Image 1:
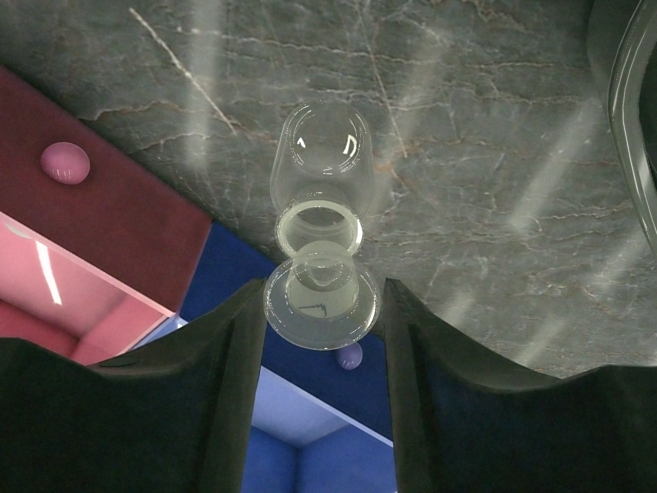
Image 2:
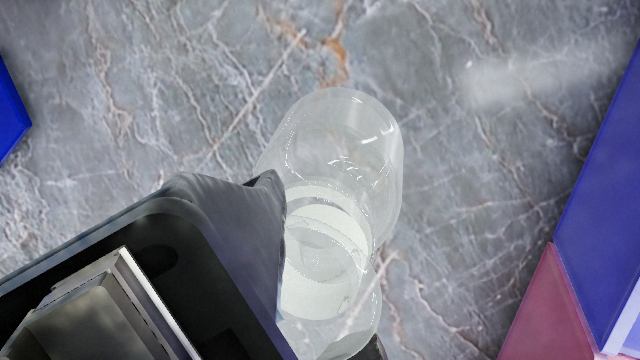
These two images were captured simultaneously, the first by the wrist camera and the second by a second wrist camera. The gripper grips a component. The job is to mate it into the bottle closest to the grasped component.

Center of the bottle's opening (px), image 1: (319, 235)
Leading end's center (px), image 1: (323, 267)
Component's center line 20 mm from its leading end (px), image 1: (322, 299)
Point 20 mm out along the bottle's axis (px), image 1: (317, 271)
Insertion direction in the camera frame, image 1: [0.03, -0.63, 0.77]
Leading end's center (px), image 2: (323, 245)
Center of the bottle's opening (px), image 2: (311, 241)
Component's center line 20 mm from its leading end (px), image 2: (299, 288)
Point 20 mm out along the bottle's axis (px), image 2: (300, 277)
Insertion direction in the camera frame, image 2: [0.11, -0.35, 0.93]
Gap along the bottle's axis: 11.2 mm
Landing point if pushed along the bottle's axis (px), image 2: (328, 226)
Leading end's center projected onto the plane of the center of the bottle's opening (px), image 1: (324, 247)

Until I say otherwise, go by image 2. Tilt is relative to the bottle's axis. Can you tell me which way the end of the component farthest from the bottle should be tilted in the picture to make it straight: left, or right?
Right

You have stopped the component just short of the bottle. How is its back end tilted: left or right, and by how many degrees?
Left, 8°

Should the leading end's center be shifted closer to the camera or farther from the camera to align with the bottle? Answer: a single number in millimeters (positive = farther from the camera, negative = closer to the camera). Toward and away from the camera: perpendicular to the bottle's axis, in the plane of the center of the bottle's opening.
+5.4

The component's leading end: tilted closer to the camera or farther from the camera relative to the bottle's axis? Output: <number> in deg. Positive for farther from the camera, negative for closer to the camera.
-6

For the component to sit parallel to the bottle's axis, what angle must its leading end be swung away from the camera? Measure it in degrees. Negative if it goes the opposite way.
+6

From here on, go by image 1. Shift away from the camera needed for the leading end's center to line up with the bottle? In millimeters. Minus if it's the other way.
-5.9

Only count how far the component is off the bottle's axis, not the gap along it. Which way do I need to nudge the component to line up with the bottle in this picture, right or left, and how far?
Left, 2.1 mm

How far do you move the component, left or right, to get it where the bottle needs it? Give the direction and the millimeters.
2.1 mm left
